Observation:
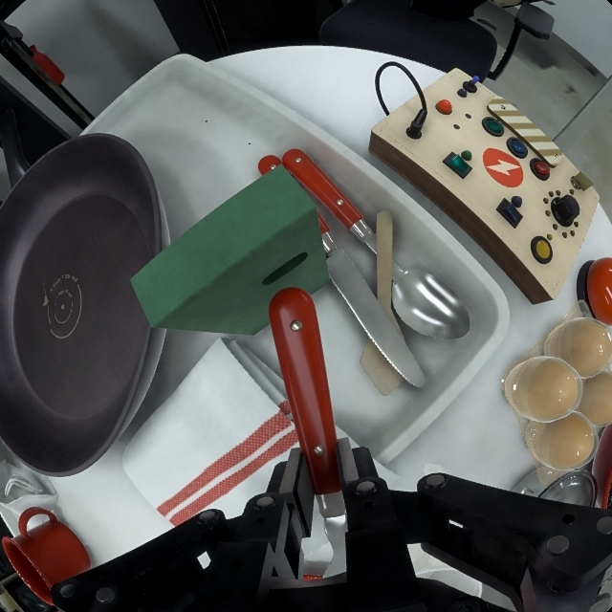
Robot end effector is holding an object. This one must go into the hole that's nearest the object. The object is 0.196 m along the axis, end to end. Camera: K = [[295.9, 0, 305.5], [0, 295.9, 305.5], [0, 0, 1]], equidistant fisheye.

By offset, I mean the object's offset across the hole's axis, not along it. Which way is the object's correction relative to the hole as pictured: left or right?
Right

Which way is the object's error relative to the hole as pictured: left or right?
Left

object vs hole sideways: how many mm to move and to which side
3.7 mm, right

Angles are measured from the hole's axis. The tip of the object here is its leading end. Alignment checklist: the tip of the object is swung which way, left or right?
right

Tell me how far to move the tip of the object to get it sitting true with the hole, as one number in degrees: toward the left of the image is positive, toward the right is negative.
23°
